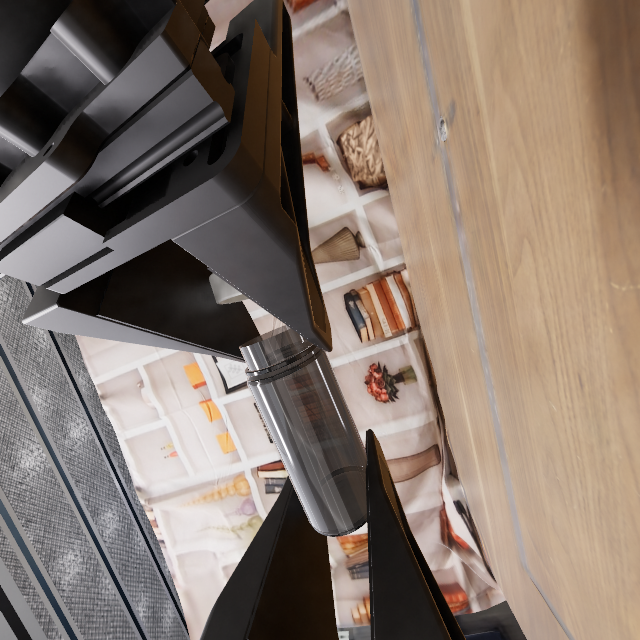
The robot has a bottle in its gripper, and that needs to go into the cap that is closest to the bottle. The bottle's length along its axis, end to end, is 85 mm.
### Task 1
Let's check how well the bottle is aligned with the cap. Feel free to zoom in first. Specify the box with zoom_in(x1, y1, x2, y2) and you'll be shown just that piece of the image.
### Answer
zoom_in(140, 230, 460, 550)
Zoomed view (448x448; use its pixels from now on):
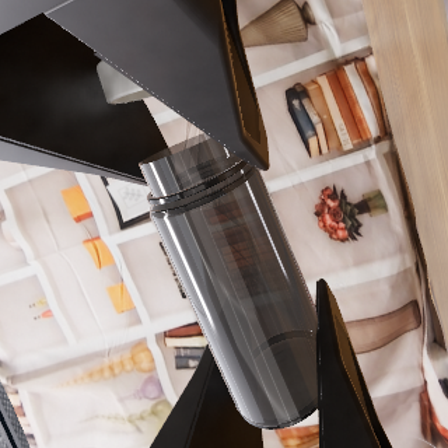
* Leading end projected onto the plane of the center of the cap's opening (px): [168, 88]
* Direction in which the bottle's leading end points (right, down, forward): [-0.37, -0.92, -0.11]
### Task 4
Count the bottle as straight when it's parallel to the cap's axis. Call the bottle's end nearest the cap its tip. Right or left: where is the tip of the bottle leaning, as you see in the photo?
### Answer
left
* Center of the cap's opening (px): [168, 88]
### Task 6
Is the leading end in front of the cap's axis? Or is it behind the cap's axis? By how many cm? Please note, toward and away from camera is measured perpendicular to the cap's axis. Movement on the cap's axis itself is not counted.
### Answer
Hard to tell from this view: somewhere between 0.7 cm in front and 1.3 cm behind. I'd look again from closer, or from another side.
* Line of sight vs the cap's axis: 84.9°
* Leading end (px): [185, 143]
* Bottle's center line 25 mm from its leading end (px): [216, 216]
